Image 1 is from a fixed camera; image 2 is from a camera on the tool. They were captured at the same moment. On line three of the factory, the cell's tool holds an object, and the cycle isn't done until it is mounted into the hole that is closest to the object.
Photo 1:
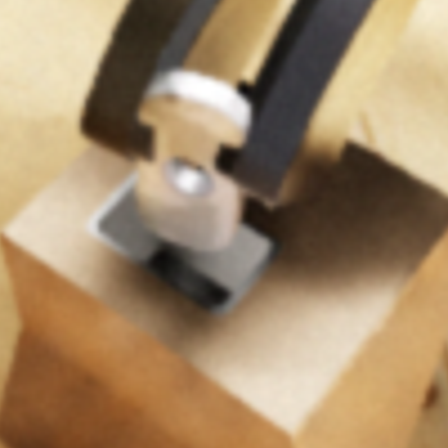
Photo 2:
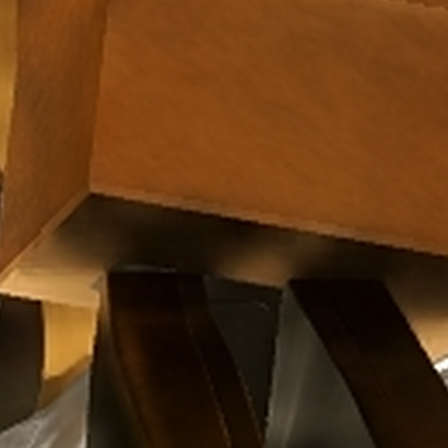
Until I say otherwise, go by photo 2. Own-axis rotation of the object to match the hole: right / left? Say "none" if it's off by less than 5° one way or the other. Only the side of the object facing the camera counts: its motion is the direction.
Right

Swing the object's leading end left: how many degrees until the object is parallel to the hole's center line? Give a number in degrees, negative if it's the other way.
-6

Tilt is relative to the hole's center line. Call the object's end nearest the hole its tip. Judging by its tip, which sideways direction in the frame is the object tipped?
Left
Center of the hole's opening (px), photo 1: (182, 235)
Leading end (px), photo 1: (187, 233)
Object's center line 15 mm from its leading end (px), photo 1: (194, 146)
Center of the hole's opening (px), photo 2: (217, 294)
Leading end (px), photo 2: (222, 302)
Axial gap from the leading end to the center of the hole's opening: 0.5 mm
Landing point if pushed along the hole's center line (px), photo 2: (223, 295)
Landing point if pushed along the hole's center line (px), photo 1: (187, 237)
